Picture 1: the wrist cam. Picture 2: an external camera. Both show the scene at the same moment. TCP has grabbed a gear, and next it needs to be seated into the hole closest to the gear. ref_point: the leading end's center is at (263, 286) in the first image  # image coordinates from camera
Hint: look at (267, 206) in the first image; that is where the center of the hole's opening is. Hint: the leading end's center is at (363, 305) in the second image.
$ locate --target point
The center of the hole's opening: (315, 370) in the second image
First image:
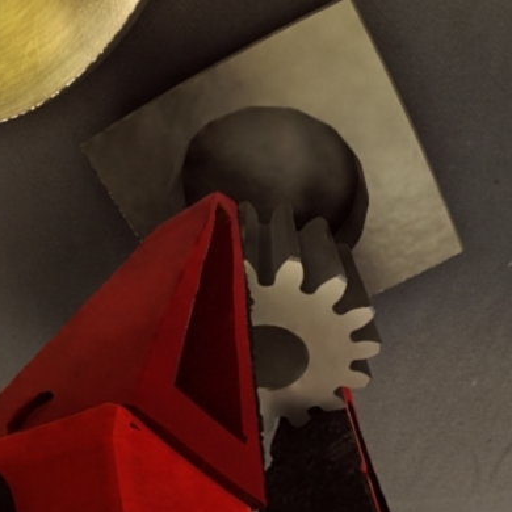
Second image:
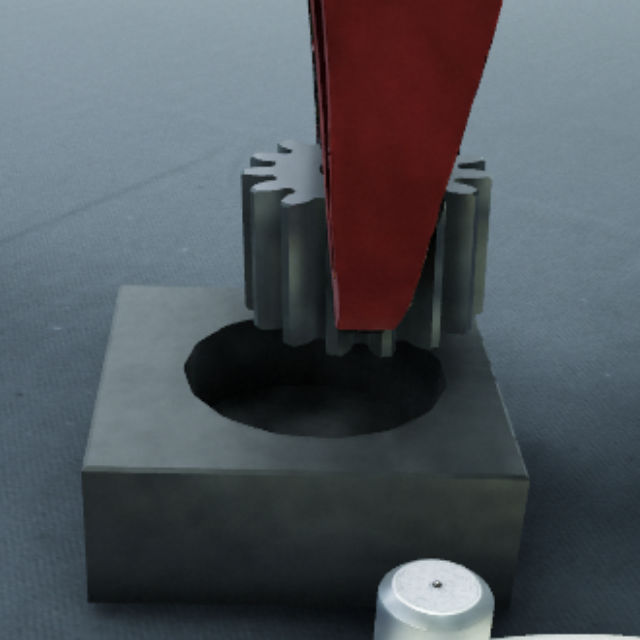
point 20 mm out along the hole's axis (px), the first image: (263, 248)
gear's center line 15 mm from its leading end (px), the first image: (263, 325)
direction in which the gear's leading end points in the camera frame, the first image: [-0.04, -0.28, 0.96]
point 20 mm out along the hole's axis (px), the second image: (321, 262)
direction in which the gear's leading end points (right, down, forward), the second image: [0.02, 0.86, 0.51]
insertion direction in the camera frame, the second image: [-0.03, 0.86, 0.51]
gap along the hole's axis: 5 mm
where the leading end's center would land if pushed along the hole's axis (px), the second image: (361, 332)
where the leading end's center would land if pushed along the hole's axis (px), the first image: (264, 274)
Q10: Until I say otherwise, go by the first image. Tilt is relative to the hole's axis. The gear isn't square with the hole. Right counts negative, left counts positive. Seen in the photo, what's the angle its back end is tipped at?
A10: -2.7°
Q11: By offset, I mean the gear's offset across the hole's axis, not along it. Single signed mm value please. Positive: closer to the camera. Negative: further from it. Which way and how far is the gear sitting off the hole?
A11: -17
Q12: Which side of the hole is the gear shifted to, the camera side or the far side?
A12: The far side, 17 mm.
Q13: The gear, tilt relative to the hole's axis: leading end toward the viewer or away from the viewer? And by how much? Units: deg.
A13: 1.3° away
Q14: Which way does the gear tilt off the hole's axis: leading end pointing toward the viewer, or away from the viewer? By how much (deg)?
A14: 1.3° away
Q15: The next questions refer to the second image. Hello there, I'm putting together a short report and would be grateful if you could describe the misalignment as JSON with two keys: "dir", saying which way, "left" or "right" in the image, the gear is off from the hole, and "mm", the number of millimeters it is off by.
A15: {"dir": "right", "mm": 8}
